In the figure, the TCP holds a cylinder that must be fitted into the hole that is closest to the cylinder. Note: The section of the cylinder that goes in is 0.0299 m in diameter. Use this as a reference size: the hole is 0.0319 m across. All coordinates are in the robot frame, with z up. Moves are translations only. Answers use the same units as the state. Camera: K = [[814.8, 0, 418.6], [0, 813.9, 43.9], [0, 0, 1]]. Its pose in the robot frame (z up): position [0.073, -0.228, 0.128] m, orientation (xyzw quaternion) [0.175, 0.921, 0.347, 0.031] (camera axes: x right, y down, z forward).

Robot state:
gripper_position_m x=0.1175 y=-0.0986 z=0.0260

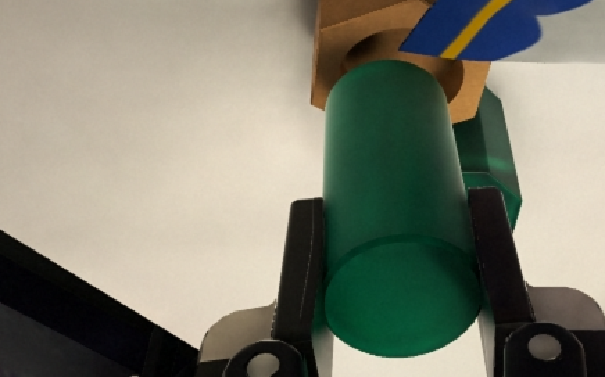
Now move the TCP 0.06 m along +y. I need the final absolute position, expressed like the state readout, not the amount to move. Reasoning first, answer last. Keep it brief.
Now at x=0.1175 y=-0.0986 z=0.0260
Move by x=0.0000 y=0.0600 z=0.0000
x: 0.1175 + 0.0000 = 0.1175
y: -0.0986 + 0.0600 = -0.0386
z: 0.0260 + 0.0000 = 0.0260
Answer: x=0.1175 y=-0.0386 z=0.0260
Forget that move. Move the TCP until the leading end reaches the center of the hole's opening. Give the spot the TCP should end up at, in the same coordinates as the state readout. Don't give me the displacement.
x=0.1134 y=-0.0977 z=0.0147
